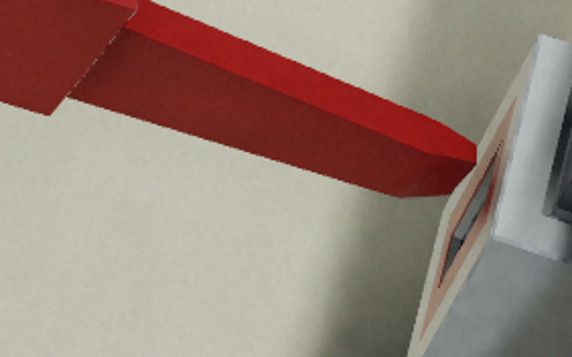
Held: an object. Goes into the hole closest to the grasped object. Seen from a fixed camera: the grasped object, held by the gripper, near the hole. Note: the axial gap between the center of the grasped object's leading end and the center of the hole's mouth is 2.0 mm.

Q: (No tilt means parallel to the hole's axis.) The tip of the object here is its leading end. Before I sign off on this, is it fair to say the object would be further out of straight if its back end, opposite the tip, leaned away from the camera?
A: No

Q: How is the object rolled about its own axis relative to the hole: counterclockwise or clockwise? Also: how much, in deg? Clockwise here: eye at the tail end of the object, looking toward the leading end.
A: counterclockwise, 3°

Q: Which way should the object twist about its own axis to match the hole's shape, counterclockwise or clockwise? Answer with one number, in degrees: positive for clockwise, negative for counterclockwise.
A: 3

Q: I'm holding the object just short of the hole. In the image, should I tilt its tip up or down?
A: Down

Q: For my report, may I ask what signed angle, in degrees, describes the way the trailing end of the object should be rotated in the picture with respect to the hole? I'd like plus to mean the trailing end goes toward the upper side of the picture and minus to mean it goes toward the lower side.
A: +2°

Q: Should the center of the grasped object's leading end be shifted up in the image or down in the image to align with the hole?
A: down

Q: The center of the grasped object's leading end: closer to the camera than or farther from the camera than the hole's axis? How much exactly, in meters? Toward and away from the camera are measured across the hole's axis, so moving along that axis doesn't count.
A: closer, 0.0019 m

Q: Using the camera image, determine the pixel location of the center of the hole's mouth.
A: (469, 218)

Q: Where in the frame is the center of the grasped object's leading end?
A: (463, 171)

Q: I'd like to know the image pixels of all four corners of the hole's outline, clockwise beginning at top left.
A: (496, 156), (484, 202), (442, 280), (454, 234)

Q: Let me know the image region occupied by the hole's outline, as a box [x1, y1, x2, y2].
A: [442, 156, 496, 280]

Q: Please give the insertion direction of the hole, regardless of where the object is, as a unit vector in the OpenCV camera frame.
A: [0.94, 0.31, 0.11]

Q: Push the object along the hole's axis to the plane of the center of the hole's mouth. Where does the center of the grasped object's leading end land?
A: (485, 179)

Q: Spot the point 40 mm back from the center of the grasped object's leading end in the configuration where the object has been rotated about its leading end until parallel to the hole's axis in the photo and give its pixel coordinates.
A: (24, 23)
